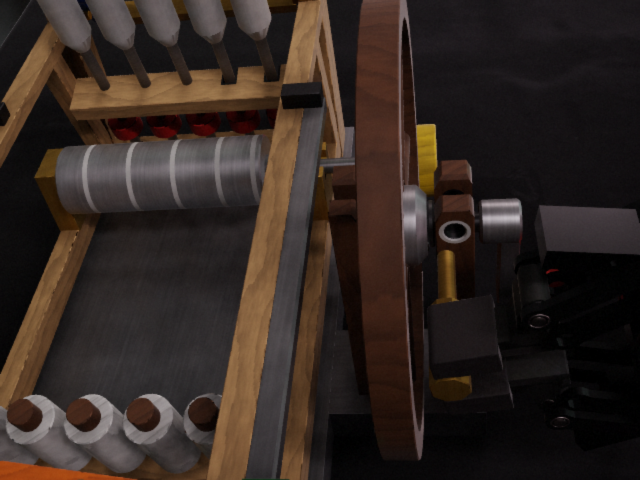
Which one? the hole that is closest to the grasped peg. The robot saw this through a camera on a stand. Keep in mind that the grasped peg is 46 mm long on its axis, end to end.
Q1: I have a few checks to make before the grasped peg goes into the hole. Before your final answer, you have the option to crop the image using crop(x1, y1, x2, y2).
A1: crop(400, 210, 530, 340)
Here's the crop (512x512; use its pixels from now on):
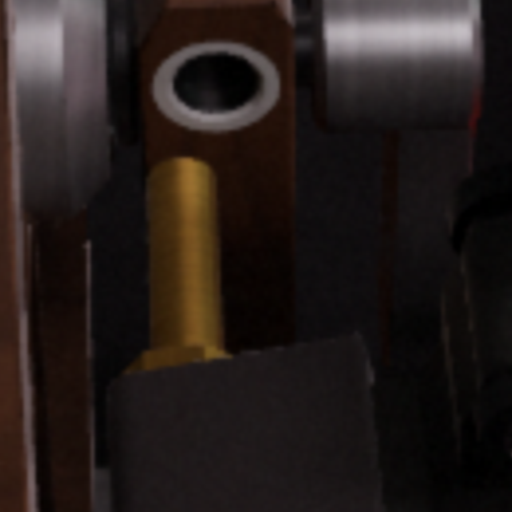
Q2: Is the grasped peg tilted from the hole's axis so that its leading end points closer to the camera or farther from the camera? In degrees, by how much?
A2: 1 degree closer
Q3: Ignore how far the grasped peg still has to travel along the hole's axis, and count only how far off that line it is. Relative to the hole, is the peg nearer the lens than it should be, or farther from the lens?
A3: Farther
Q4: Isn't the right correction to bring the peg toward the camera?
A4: Yes
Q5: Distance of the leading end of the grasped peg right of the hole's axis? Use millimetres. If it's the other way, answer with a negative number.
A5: -2.7
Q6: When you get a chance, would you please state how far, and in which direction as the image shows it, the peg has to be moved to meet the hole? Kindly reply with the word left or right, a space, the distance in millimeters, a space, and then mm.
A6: right 2.7 mm
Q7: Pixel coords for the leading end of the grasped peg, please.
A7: [181, 171]
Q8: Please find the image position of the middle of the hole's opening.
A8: [216, 86]
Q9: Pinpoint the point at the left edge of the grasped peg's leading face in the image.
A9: [146, 172]
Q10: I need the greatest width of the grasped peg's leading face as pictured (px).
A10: 69
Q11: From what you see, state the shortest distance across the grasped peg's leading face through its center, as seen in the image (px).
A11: 45
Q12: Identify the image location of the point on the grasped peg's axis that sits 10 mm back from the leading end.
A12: [184, 277]
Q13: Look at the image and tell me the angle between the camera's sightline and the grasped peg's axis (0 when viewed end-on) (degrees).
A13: 48
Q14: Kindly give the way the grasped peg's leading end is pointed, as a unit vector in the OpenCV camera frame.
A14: [0.08, -0.74, 0.67]
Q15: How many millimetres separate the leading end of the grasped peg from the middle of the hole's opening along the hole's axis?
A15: 1.6 mm
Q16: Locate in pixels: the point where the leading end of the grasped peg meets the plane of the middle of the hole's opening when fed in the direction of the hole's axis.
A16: [180, 156]
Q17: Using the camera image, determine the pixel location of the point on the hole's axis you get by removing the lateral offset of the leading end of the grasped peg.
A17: [216, 101]
